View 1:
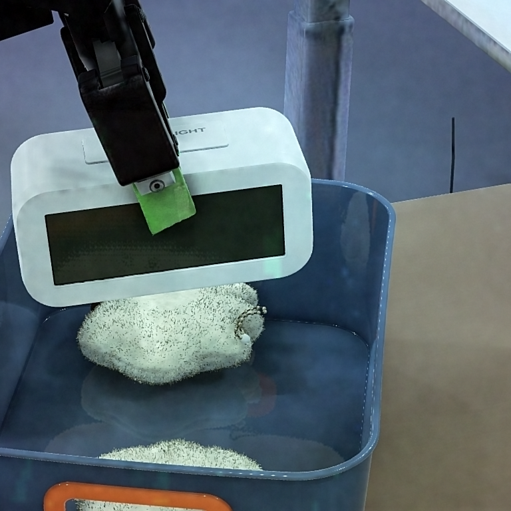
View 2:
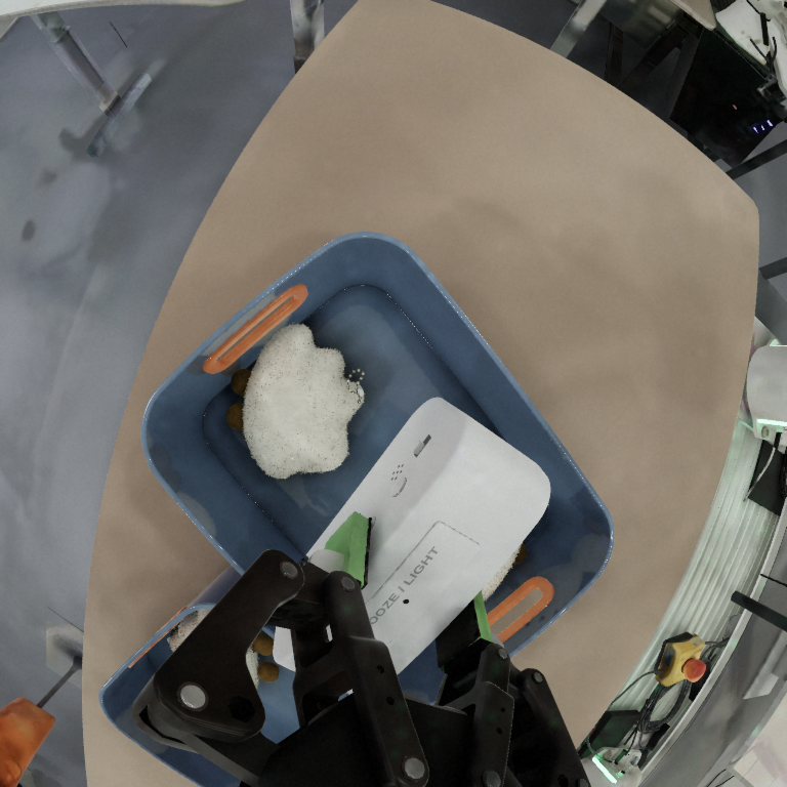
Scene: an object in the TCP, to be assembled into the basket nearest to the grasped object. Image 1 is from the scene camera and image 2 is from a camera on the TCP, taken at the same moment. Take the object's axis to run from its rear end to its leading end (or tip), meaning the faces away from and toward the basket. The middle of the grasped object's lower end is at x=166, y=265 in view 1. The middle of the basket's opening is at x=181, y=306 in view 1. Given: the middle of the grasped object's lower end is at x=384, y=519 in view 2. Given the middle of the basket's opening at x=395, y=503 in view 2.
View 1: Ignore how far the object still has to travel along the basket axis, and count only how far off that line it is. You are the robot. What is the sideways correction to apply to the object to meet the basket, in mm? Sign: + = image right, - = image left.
+7.5 mm

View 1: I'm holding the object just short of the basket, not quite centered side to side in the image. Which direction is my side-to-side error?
Leftward.

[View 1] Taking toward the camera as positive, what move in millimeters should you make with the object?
3.8 mm
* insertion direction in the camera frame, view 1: [-0.03, 0.88, 0.48]

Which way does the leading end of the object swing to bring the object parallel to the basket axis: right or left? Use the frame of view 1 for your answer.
left

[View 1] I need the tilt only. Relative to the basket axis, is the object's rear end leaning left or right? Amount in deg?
left, 5 deg
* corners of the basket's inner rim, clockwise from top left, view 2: x=125, y=425, x=374, y=214, x=624, y=543, x=412, y=716

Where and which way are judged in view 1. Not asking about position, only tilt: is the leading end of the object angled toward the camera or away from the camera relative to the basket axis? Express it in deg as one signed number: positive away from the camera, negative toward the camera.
8

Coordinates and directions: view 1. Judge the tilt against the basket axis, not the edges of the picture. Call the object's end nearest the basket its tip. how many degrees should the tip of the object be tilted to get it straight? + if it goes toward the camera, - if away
+8°
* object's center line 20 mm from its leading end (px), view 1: x=163, y=232
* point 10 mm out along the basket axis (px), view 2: x=397, y=508
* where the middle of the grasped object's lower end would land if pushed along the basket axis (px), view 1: x=166, y=302
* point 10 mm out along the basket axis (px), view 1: x=182, y=288
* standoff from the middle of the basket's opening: 20.3 mm
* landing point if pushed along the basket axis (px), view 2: x=381, y=508
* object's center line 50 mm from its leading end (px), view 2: x=400, y=572

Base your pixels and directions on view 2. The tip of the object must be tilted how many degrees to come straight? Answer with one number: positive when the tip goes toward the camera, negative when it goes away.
-9°

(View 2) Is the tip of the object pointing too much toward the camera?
Yes
